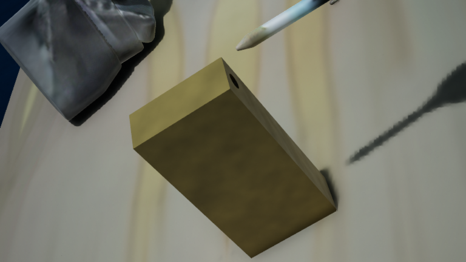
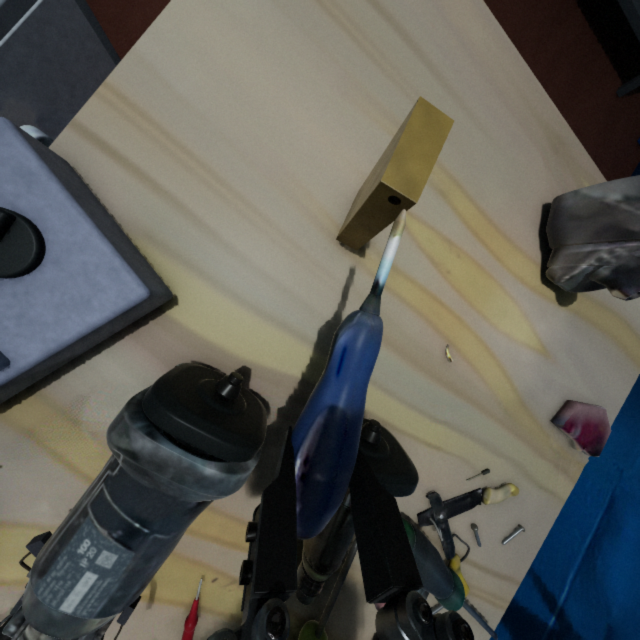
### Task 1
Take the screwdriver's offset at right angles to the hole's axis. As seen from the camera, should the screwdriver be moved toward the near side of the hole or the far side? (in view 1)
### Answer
far

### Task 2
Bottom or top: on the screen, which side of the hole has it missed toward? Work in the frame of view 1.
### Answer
top

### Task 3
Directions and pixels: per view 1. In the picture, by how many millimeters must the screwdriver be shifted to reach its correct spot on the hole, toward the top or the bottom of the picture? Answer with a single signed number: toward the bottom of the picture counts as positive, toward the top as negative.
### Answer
+9.8 mm

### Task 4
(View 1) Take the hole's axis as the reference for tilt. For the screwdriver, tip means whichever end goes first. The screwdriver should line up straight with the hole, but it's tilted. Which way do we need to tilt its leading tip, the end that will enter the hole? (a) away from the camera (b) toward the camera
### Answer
a

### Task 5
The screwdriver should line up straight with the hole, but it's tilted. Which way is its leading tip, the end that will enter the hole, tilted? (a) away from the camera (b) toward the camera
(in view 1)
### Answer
b

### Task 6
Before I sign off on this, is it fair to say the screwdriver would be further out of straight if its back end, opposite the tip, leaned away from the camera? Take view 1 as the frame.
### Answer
Yes
